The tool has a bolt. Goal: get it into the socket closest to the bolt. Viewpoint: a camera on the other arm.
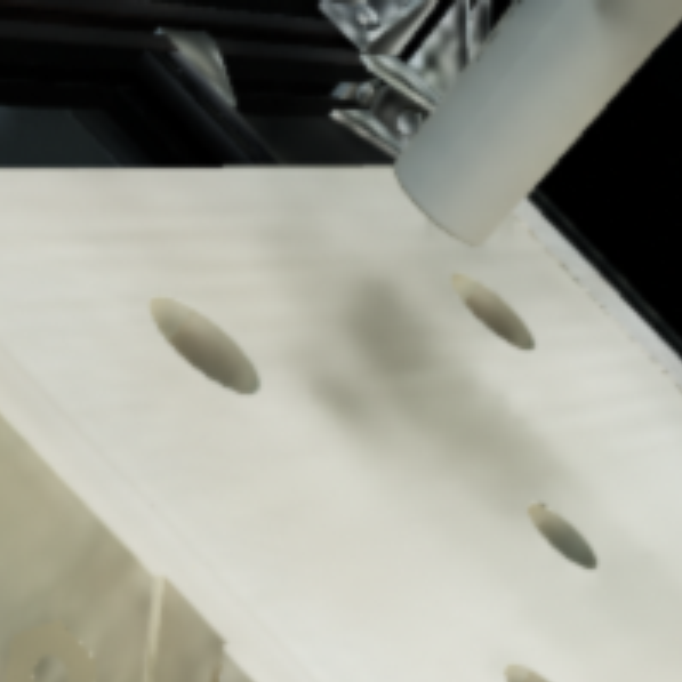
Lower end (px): [438, 205]
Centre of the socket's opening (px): [205, 344]

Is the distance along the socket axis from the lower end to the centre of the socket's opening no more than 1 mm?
No
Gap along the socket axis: 30 mm
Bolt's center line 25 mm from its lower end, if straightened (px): [581, 24]
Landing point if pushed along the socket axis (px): [279, 404]

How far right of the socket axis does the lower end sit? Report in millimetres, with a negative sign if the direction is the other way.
11

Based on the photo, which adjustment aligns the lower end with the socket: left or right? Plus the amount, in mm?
Left, 11 mm
